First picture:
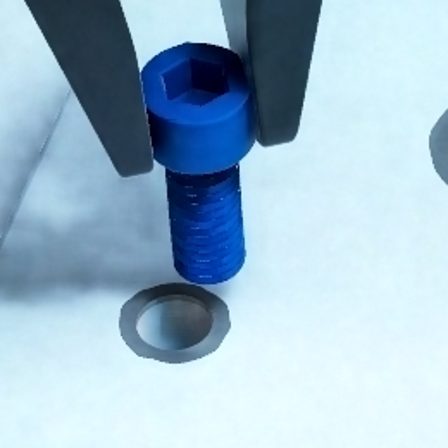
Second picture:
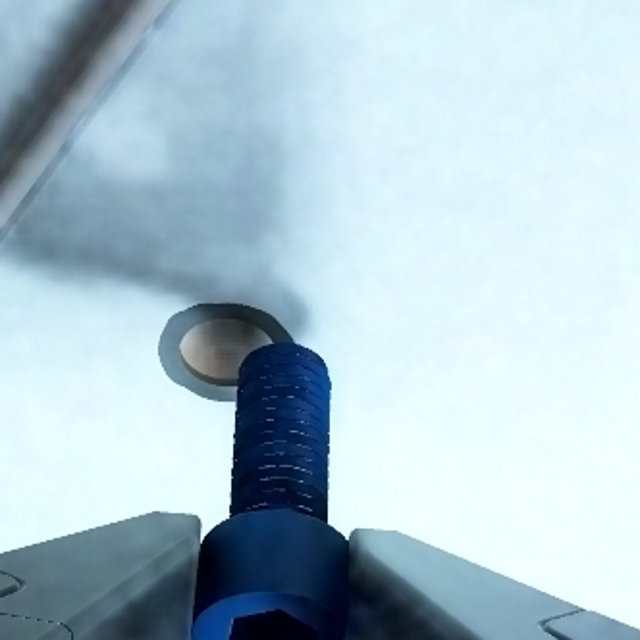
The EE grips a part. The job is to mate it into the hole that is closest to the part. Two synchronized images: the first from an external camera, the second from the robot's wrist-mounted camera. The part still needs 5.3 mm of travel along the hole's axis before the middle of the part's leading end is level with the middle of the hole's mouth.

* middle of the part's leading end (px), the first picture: [209, 261]
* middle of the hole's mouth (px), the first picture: [174, 322]
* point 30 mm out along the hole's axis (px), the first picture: [157, 130]
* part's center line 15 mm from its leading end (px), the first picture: [202, 170]
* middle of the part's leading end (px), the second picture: [285, 373]
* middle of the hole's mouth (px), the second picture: [227, 353]
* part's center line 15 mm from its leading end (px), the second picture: [278, 508]
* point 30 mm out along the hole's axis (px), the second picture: [210, 617]
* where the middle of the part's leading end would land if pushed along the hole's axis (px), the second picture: [286, 332]
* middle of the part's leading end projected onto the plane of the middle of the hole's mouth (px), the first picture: [212, 294]
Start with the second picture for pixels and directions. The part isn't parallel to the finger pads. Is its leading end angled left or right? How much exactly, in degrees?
1° left
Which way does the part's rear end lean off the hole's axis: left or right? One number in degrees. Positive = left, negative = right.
+1
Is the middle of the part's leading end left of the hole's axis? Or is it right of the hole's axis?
right
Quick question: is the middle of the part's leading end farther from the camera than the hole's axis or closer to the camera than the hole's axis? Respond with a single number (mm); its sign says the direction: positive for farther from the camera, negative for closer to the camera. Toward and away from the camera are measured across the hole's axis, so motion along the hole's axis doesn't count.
-3.1
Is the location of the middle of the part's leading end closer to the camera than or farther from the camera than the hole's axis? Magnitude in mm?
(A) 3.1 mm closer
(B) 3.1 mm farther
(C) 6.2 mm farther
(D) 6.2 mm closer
A
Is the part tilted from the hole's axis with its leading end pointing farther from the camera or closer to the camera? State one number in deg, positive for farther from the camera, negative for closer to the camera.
-2
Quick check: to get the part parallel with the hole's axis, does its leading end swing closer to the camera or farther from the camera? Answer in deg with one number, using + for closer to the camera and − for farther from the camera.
-2
